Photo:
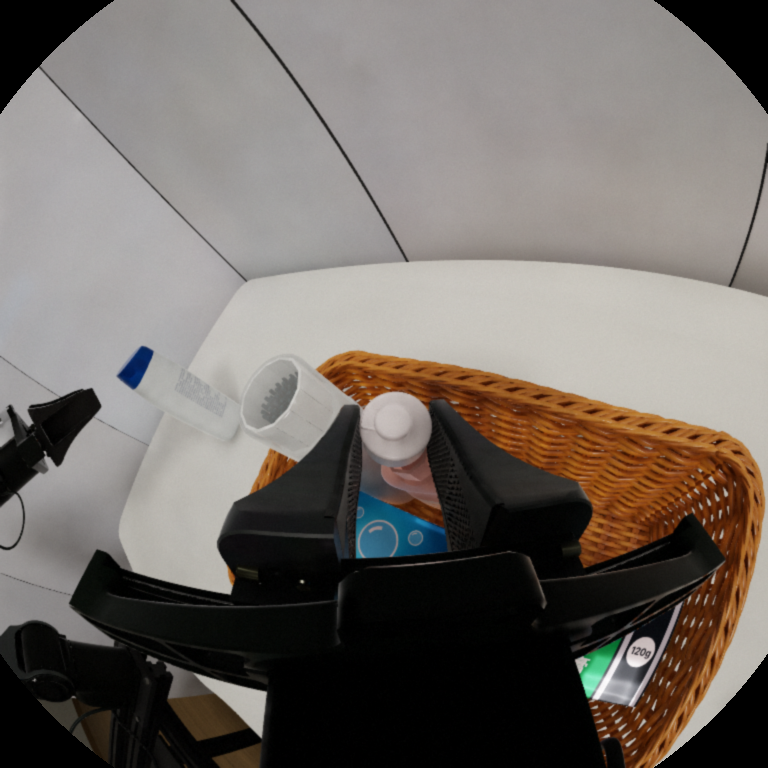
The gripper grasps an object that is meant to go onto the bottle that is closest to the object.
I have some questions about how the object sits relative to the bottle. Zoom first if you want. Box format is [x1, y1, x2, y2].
[340, 390, 450, 500]
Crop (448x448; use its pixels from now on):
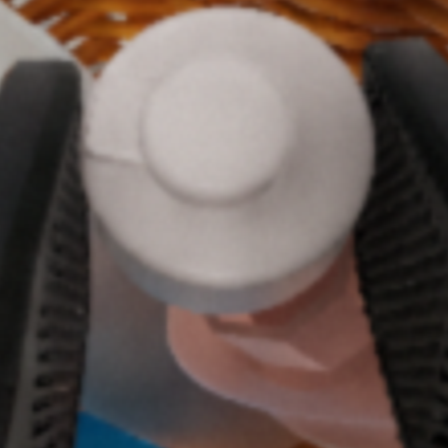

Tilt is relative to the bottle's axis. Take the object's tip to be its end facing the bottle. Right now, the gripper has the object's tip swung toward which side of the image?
Left

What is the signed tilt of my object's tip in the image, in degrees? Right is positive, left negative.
-25°

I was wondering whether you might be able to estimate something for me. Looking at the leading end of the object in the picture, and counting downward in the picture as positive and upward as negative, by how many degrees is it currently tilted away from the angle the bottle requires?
-7°

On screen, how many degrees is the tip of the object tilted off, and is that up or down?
7°, up

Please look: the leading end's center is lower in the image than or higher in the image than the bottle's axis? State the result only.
Higher

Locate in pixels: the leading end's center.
[223, 186]

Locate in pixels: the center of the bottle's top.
[267, 248]

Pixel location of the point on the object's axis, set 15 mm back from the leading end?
[227, 137]

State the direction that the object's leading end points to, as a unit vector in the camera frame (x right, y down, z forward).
[0.01, 0.42, 0.91]

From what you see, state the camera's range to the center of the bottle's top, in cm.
13.4 cm

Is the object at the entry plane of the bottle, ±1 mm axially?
No

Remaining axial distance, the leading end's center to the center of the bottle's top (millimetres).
11 mm

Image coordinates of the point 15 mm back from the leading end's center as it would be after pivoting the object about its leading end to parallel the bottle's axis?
[150, 125]

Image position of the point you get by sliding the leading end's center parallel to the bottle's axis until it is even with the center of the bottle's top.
[269, 224]
